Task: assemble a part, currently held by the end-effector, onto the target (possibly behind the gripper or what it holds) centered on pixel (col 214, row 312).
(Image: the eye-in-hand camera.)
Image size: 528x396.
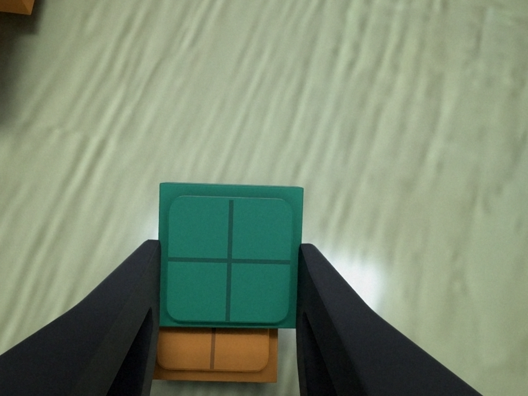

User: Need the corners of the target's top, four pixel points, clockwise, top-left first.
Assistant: [162, 255], [271, 259], [268, 373], [153, 369]

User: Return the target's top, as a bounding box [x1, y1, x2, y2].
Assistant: [153, 255, 271, 373]

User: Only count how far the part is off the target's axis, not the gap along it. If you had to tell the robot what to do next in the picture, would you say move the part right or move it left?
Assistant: I'd say move it left.

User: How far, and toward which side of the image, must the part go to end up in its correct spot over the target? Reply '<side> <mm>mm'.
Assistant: left 4mm

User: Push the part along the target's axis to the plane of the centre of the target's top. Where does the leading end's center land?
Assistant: [230, 254]

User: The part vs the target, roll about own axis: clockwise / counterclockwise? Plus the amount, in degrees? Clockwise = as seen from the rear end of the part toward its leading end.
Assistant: Counterclockwise, 0.8°

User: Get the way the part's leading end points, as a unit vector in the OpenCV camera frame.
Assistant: [-0.05, -0.05, 1.00]

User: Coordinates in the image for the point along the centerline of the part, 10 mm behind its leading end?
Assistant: [229, 257]

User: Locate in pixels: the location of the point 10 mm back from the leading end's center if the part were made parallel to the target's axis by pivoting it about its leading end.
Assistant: [230, 243]

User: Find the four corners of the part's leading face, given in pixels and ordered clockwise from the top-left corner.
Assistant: [165, 181], [298, 186], [294, 317], [161, 315]

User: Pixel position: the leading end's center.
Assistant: [230, 250]

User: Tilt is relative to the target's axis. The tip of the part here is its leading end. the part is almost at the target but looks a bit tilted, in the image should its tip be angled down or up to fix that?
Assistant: its tip should be angled down.

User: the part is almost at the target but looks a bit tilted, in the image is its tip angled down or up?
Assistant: its tip is angled up.

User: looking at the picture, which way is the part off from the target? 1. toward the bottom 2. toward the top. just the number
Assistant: 2

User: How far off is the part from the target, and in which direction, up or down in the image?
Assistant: 14 mm up
